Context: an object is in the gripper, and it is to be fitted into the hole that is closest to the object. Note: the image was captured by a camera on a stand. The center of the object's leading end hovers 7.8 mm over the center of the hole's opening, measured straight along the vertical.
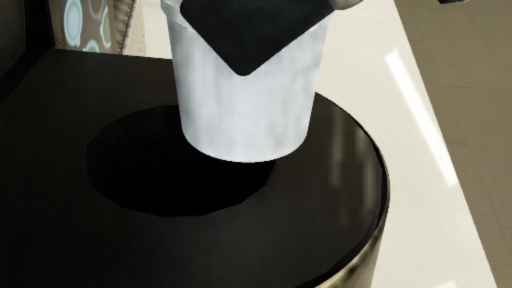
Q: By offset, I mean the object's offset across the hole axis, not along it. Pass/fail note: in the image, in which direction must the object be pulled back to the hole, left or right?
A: Left

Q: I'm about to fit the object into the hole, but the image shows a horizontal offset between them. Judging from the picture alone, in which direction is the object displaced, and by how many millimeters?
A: Right, 18.4 mm.

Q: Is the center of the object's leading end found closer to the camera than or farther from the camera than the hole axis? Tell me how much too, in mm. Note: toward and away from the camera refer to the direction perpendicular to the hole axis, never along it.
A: 0.7 mm farther

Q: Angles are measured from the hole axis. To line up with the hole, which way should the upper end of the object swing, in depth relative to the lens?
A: Toward the lens
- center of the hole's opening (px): (181, 154)
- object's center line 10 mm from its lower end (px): (245, 101)
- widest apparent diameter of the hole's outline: 192 px
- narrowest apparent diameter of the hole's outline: 112 px
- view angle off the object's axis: 58.1°
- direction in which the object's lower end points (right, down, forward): [-0.03, 0.84, 0.55]
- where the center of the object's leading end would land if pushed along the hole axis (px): (243, 153)
